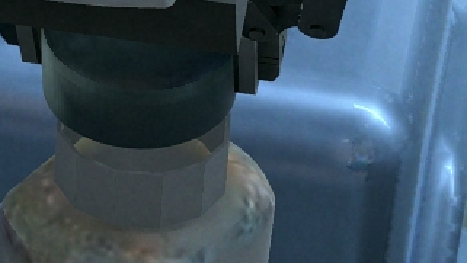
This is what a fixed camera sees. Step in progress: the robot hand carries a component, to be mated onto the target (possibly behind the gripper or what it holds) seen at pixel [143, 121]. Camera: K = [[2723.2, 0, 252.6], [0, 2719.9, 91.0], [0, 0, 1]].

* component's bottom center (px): (139, 84)
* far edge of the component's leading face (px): (143, 23)
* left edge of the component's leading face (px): (41, 80)
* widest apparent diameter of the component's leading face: 194 px
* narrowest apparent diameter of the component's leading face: 126 px
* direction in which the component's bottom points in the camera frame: [-0.05, 0.76, 0.65]
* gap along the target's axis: 6.4 mm
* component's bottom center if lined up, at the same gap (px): (144, 105)
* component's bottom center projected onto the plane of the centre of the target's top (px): (138, 101)
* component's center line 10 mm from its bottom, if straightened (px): (141, 58)

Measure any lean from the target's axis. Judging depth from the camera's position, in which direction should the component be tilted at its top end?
Away from the camera's position

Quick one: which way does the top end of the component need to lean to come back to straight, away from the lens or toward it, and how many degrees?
Away from the lens, 4°

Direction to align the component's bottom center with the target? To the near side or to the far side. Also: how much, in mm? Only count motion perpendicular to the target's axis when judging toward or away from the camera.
10.4 mm to the near side

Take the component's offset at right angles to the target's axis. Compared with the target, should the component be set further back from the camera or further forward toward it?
Further forward

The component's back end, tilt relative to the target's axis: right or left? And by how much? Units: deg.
1° left
